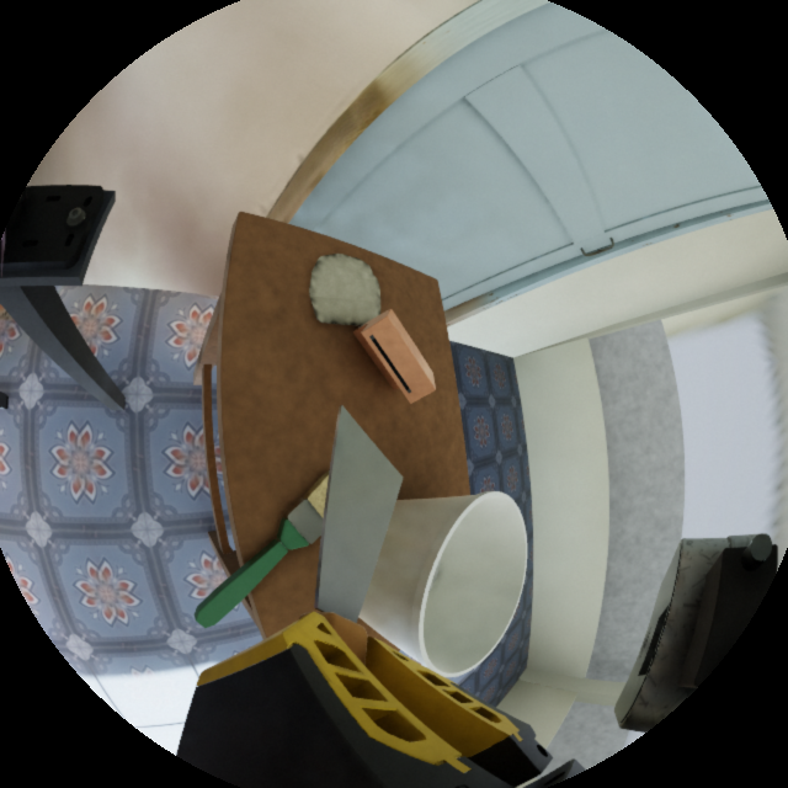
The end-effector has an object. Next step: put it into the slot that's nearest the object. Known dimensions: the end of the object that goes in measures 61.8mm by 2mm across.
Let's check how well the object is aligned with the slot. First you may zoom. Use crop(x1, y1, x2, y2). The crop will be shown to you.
crop(110, 260, 510, 660)
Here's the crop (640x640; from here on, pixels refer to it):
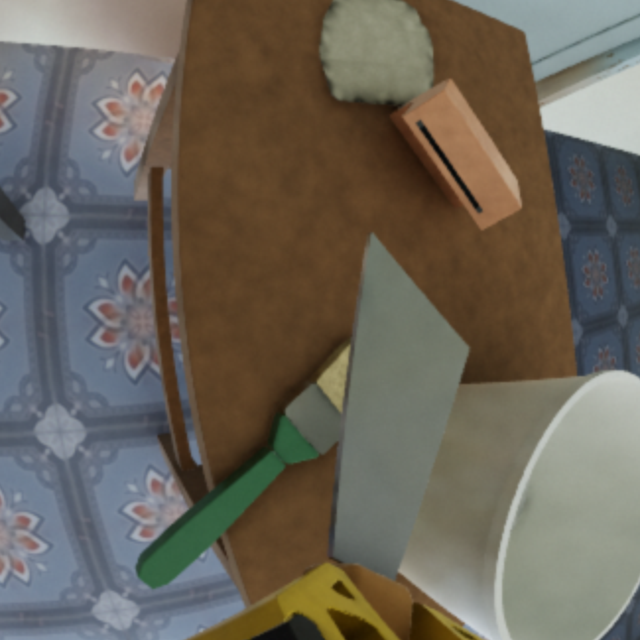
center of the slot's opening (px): (450,168)
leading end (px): (422,295)
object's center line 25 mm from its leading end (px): (411,344)
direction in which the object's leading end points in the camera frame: [0.08, -0.49, 0.87]
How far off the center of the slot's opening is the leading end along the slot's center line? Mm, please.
Can't tell exactly at this size: roughly 117 to 147 mm. A closer look would help.
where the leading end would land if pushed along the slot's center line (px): (449,168)
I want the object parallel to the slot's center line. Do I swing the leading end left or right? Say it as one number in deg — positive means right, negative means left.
-0.4
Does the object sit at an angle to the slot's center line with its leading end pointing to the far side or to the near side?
near side
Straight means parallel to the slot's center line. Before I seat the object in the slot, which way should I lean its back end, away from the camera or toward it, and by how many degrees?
Toward the camera, by 4.6 degrees.
